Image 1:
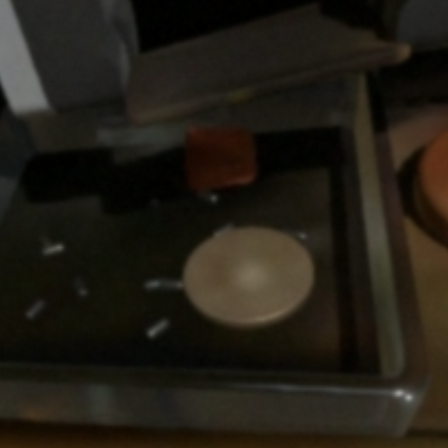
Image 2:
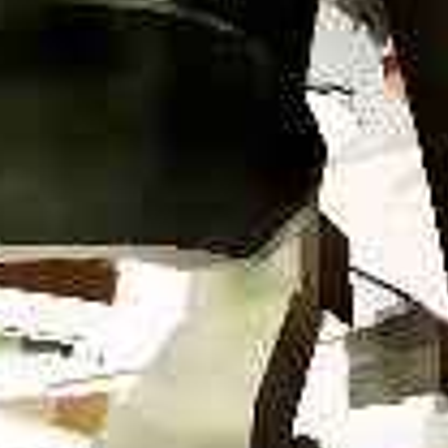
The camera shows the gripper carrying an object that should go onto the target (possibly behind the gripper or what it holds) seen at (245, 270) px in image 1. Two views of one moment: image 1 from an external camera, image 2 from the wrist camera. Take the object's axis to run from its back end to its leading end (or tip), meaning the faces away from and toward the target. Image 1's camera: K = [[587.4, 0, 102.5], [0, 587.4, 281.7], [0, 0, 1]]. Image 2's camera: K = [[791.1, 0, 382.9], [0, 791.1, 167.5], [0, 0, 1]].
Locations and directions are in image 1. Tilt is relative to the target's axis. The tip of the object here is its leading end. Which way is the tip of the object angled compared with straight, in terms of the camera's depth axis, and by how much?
Toward the camera, 2°
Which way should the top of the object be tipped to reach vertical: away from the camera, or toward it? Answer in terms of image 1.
toward
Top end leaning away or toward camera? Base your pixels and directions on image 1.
away
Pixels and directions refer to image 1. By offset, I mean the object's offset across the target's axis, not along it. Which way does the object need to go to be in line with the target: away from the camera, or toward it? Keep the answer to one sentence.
It needs to go toward the camera.
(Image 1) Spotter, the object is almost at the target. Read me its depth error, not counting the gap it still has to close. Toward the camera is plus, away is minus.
-3.4 mm
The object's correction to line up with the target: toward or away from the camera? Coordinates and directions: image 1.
Toward
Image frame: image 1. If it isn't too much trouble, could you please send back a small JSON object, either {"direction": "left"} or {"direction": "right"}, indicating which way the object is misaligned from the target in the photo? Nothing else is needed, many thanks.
{"direction": "right"}
